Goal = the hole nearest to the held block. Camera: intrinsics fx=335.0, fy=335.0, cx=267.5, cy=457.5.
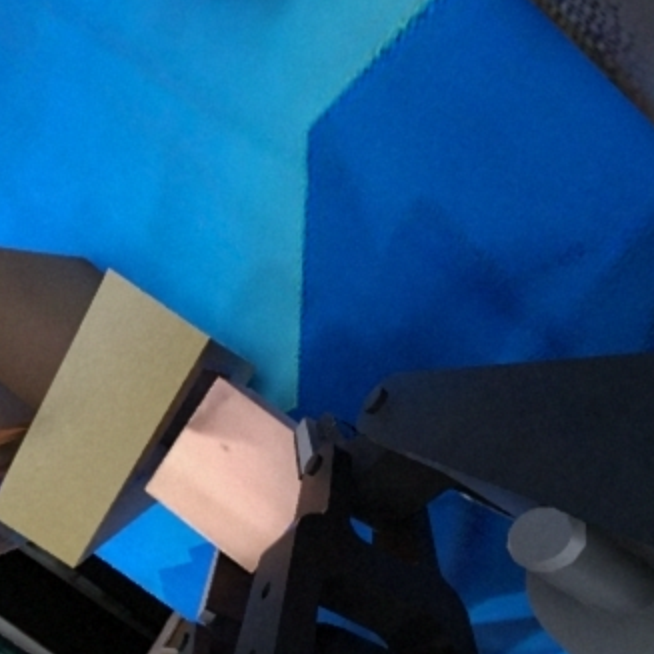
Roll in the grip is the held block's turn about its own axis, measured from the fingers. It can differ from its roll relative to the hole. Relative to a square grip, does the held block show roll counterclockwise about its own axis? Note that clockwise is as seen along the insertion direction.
no

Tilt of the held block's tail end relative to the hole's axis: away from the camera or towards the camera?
towards

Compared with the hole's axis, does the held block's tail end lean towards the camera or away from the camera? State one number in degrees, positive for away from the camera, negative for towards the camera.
-5

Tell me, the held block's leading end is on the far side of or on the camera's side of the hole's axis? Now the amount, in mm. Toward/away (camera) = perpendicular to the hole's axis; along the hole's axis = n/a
Hard to tell from this view: probably between 17 mm to the camera's side and 1 mm to the far side. I'd look again from closer, or from another side.

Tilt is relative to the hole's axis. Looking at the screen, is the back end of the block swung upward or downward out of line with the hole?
downward

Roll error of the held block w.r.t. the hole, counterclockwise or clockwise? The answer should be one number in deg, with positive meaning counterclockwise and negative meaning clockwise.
-1

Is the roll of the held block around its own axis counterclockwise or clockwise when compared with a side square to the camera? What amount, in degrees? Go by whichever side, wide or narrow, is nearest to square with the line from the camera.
counterclockwise, 14°
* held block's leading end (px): (204, 432)
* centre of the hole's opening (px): (189, 421)
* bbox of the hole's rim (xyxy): [135, 368, 231, 481]
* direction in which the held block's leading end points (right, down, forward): [-0.80, -0.60, 0.06]
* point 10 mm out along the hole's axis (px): (208, 434)
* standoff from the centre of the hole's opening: 10 mm
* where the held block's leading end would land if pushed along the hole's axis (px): (184, 418)
